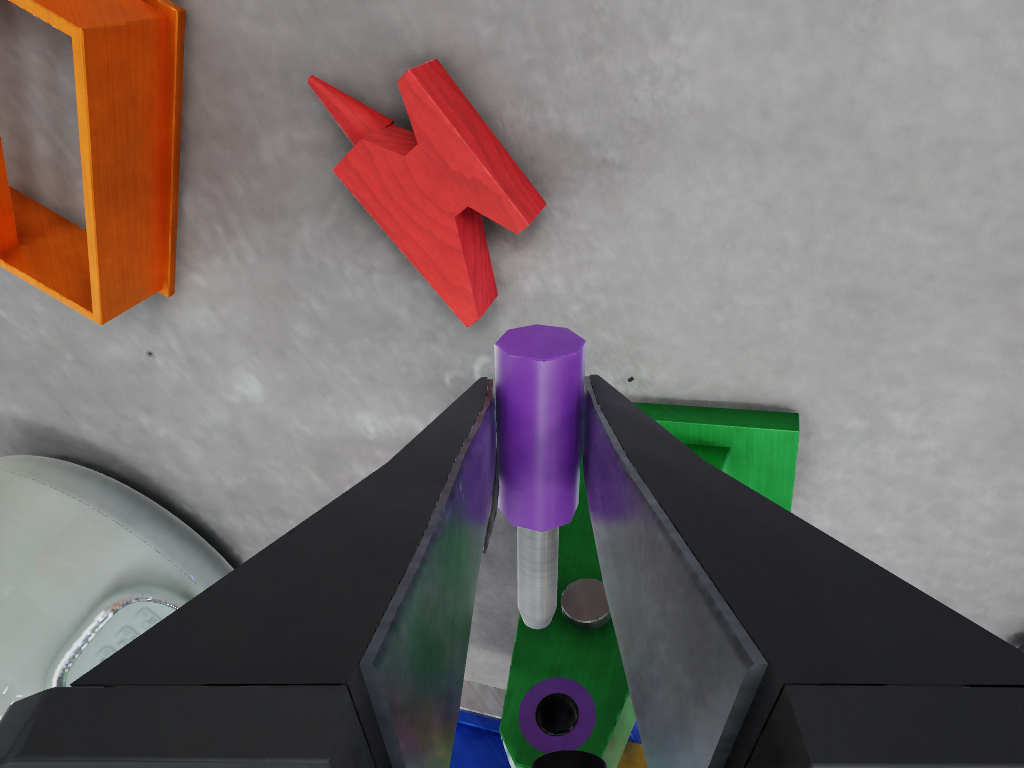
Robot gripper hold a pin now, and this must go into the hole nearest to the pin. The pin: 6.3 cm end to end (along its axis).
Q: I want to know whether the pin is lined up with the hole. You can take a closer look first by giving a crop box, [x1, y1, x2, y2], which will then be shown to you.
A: [370, 460, 670, 760]
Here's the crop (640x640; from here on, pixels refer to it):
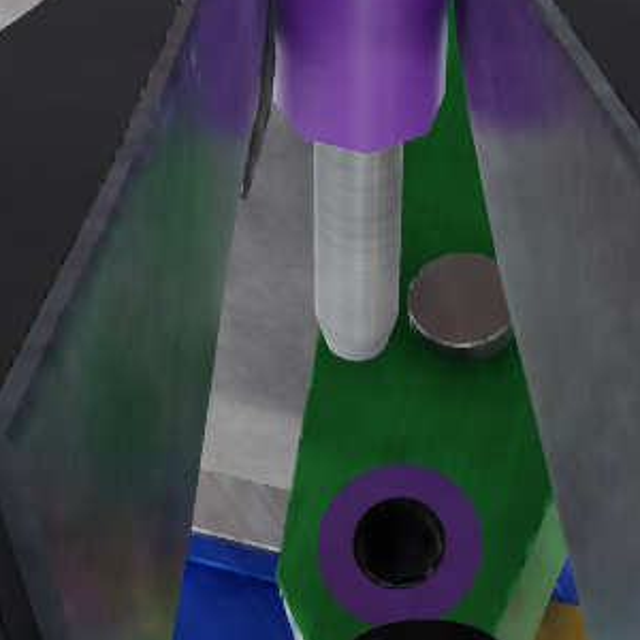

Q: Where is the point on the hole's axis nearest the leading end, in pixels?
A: [354, 363]

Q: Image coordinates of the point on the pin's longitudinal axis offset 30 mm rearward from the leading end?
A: [359, 91]

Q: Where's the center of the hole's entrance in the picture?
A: [399, 542]

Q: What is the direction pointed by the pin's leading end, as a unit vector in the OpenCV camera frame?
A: [0.01, 0.89, 0.45]

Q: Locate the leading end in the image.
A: [356, 338]

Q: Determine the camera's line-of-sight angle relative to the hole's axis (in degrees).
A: 30.3°

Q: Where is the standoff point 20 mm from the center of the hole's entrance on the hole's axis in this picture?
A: [371, 432]

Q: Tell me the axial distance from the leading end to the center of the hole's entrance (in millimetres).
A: 31.1 mm

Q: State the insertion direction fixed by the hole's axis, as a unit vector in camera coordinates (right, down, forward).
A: [0.18, 0.83, 0.53]

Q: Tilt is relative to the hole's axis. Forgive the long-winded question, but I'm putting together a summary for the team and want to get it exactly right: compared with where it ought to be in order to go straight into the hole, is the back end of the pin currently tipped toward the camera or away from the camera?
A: Away

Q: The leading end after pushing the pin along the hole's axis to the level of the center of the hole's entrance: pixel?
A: [400, 517]

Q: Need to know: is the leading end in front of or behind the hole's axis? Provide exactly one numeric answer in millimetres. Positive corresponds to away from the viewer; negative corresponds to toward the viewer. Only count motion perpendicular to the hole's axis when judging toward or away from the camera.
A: 2.6
